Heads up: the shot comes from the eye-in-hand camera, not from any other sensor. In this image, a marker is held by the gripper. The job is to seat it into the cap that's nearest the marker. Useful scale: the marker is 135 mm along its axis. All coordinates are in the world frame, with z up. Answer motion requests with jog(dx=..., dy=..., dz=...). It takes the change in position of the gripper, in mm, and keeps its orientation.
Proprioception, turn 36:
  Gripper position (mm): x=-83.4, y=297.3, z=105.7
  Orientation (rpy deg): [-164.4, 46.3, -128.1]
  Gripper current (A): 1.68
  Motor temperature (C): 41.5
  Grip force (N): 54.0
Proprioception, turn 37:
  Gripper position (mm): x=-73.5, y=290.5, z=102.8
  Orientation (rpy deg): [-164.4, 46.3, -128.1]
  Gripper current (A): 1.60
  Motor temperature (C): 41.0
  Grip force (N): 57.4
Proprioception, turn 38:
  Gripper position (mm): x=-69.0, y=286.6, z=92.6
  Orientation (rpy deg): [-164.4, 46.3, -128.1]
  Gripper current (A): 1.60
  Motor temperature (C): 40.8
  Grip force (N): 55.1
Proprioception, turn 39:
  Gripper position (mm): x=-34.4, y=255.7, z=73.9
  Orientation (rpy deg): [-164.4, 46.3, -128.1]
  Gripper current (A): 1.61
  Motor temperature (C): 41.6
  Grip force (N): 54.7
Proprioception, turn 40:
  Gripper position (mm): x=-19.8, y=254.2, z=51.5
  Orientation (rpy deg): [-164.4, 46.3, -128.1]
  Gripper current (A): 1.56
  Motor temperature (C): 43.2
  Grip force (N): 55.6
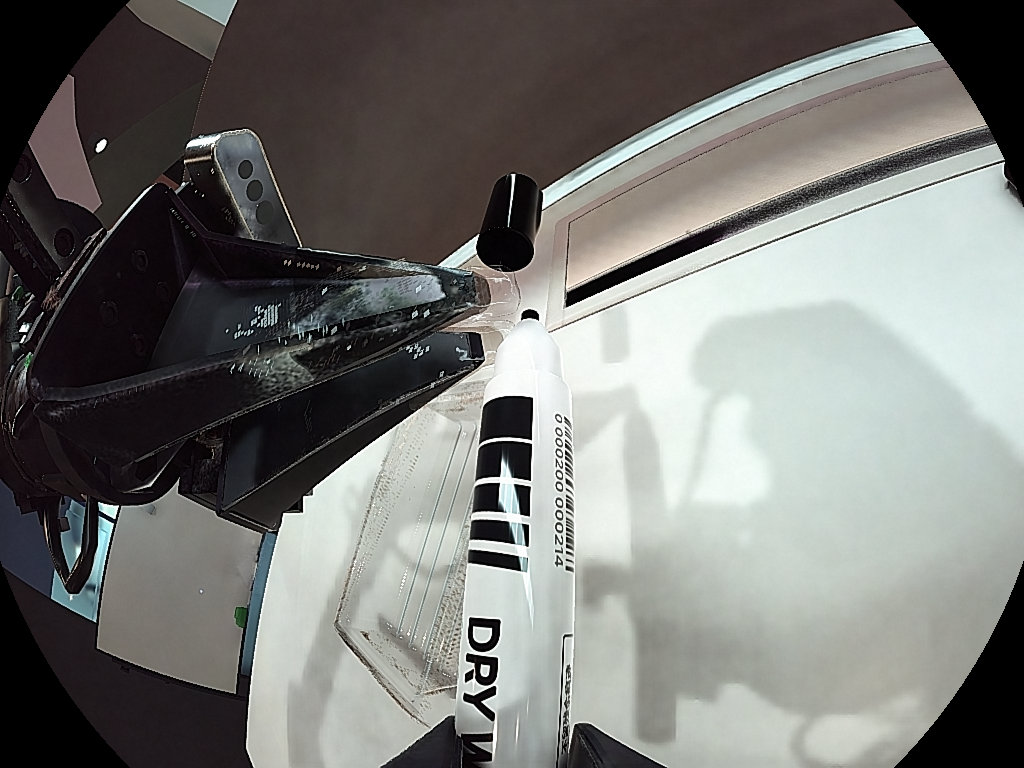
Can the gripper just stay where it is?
jog(dx=0.0, dy=0.0, dz=0.0)
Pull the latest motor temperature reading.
43.2 C
